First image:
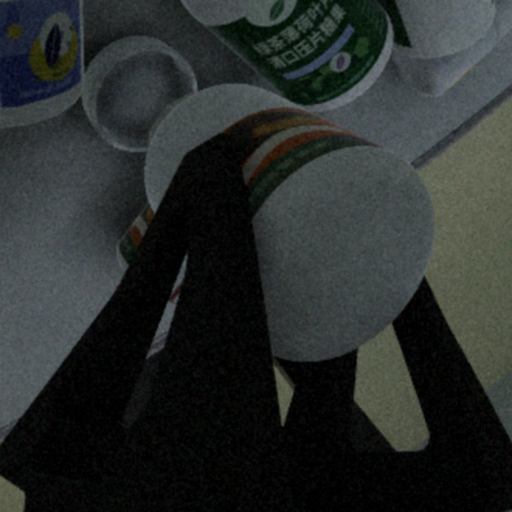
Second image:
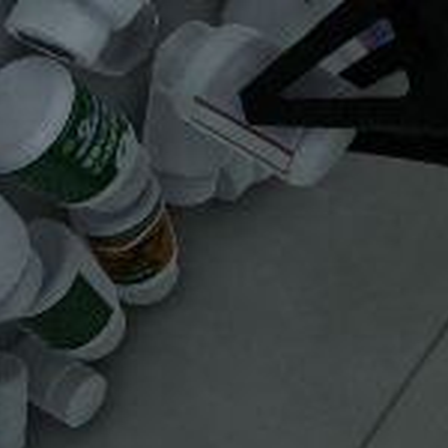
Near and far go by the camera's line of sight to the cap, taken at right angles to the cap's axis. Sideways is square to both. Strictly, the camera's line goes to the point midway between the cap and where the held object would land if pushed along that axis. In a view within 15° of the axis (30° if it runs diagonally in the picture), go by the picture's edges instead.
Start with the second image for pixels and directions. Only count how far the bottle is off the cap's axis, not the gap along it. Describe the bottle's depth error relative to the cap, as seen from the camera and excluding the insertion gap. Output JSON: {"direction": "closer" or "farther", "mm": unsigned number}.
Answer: {"direction": "closer", "mm": 5}
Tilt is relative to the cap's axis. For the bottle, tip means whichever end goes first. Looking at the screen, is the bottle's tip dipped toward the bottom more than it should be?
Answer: No
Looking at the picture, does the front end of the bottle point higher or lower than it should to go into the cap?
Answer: higher
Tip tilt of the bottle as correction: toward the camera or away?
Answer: As correction, the tip should be tilted 6° away from the camera.
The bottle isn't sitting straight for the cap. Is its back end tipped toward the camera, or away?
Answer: Away
